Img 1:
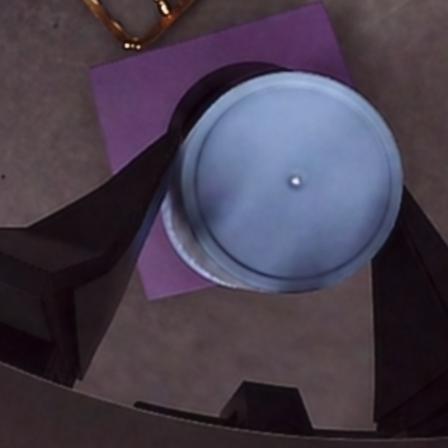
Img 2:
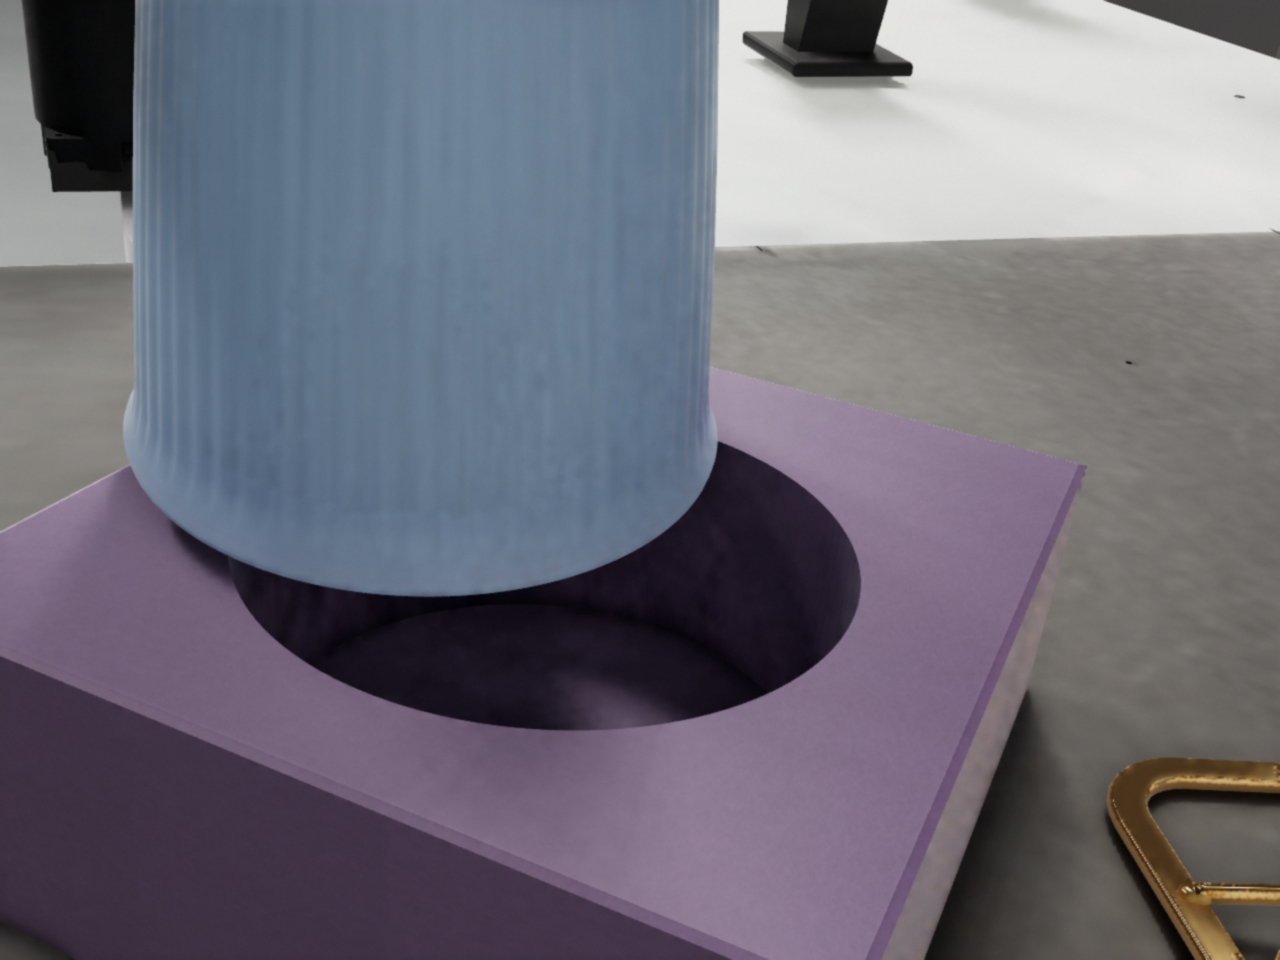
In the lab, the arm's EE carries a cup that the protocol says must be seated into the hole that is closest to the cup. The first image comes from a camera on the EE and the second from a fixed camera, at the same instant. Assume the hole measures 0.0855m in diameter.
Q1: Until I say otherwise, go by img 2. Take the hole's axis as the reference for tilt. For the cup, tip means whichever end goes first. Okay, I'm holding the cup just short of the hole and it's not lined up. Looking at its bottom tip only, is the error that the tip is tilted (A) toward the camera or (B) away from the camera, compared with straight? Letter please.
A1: B

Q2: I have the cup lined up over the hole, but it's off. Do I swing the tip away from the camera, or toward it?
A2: Toward the camera.

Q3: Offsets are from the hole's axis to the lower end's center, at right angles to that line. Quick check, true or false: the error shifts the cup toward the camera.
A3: False

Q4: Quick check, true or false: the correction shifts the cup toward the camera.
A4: True

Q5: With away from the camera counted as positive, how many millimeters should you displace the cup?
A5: -18.9 mm

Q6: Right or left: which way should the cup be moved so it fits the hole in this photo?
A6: right

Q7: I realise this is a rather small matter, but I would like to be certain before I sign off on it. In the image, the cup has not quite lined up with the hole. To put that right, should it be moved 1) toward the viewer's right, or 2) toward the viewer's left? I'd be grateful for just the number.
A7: 1
